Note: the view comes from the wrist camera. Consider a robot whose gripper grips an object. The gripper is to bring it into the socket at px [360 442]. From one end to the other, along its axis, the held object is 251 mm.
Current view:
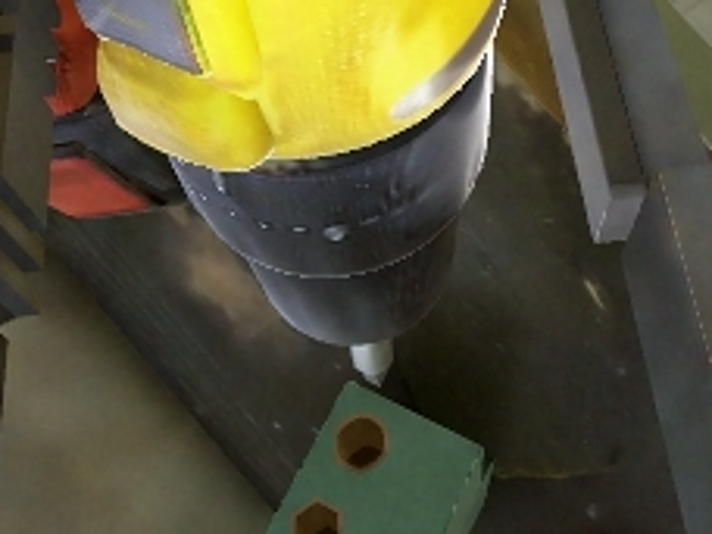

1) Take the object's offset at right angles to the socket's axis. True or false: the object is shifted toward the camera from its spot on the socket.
True

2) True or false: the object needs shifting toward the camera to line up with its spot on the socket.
False

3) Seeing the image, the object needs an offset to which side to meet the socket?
The left

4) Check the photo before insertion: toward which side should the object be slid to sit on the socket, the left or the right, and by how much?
The left, 7.8 mm
